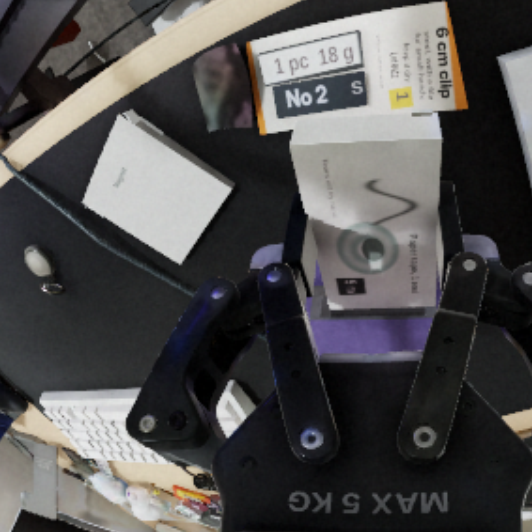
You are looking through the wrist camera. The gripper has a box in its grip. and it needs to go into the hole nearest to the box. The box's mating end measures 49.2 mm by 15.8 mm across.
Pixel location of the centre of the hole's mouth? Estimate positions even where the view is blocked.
(373, 301)

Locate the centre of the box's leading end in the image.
(382, 294)

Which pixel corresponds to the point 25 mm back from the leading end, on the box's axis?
(379, 261)

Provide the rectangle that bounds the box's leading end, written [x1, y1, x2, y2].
[329, 279, 435, 310]

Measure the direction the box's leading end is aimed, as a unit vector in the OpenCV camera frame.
[0.10, 0.68, 0.73]

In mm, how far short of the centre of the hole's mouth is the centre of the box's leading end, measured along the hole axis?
7.1 mm

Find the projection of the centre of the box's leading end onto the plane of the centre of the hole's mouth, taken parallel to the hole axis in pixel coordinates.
(383, 303)

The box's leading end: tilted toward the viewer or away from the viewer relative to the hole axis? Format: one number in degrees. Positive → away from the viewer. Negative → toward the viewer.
-1

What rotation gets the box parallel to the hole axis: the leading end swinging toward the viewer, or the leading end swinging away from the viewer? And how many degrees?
1° away

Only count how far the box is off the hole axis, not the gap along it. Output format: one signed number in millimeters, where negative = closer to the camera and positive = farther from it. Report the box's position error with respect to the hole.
-1.8

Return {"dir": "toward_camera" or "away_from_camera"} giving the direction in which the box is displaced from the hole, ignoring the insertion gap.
{"dir": "toward_camera"}
